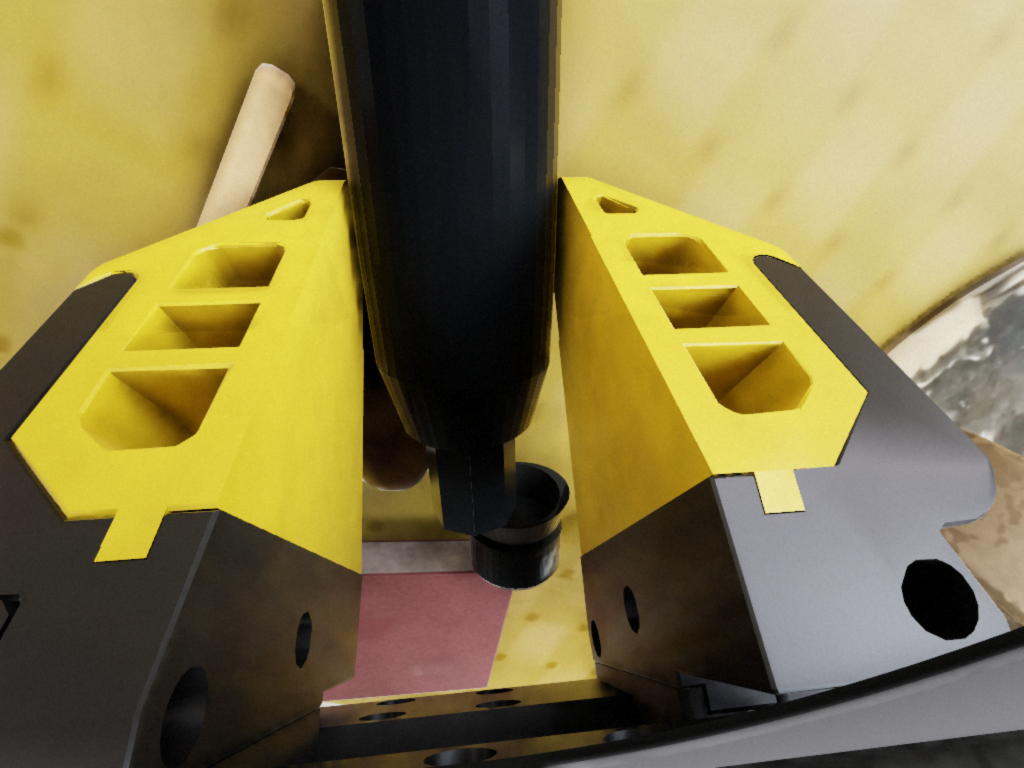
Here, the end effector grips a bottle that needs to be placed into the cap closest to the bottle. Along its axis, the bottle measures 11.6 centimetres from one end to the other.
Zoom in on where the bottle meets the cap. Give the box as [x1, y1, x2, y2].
[260, 250, 750, 740]
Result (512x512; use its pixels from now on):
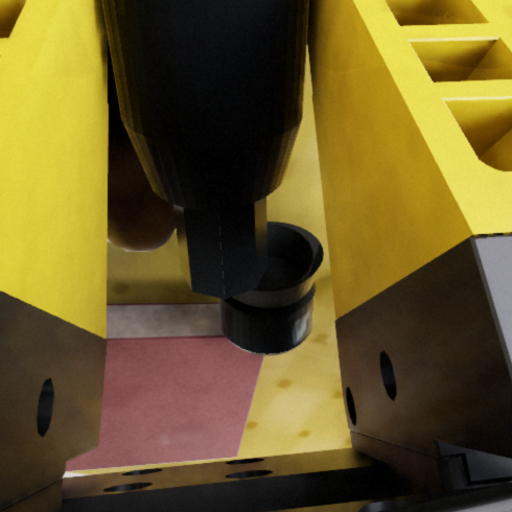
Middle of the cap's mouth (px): (268, 254)
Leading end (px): (224, 268)
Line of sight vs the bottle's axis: 50°
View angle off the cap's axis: 47°
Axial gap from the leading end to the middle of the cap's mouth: 4.2 mm
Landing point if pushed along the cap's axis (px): (224, 282)
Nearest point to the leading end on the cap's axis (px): (268, 240)
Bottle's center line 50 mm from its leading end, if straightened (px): (218, 55)
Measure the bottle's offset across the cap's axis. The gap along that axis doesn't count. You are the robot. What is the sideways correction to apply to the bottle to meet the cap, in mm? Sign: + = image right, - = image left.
+10.0 mm
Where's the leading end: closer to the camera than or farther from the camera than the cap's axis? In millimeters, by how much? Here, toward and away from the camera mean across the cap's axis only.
Closer, 9.0 mm
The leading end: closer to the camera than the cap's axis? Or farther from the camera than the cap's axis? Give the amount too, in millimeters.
Closer, 9.0 mm
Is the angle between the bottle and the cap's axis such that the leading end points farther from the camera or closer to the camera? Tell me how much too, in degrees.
Closer, 4°
